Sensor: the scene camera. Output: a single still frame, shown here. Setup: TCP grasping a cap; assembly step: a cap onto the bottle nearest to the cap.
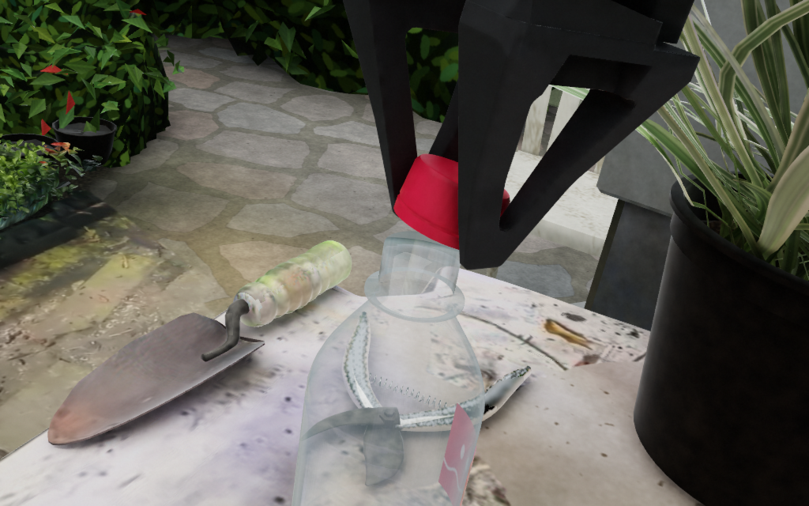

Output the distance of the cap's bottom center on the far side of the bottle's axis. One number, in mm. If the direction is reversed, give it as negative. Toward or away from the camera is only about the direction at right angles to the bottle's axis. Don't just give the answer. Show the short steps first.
Bottom at [440, 227], bottle at [423, 248]
Gap along the axis ≈ 8.9 mm
Pushed straight on, it lands at [435, 252]
Its miss has a component of 1.3 px towards the camera
Scale that way ≈ 1.38 px/mm
Offset = 1.3 / 1.38 = 0.9 mm
Answer: -0.9

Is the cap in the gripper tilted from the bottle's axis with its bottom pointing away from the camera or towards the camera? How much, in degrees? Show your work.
Bottom at [440, 227]
10 mm back along its center line: [454, 198]
If it were straight, that would be at [446, 197]
The difference has a component of 1.5 px away from the camera
At about 1.21 px/mm, that's 1.5 / 1.21 = 1.2 mm
Its top leans asin(1.2 / 10) = 7° that way, so its bottom points towards the camera
Answer: 7 degrees towards

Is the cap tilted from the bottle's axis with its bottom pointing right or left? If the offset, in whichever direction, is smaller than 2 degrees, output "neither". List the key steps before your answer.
Bottom at [440, 227]
10 mm back along its center line: [454, 198]
If it were straight, that would be at [446, 197]
The difference has a component of 7.8 px right
At about 3.3 px/mm, that's 7.8 / 3.3 = 2.4 mm
Its top leans asin(2.4 / 10) = 14° that way, so its bottom points left
Answer: left

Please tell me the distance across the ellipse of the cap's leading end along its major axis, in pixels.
103

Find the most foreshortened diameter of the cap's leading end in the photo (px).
28

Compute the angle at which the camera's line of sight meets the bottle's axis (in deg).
64

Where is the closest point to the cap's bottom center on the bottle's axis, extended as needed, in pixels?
[428, 223]
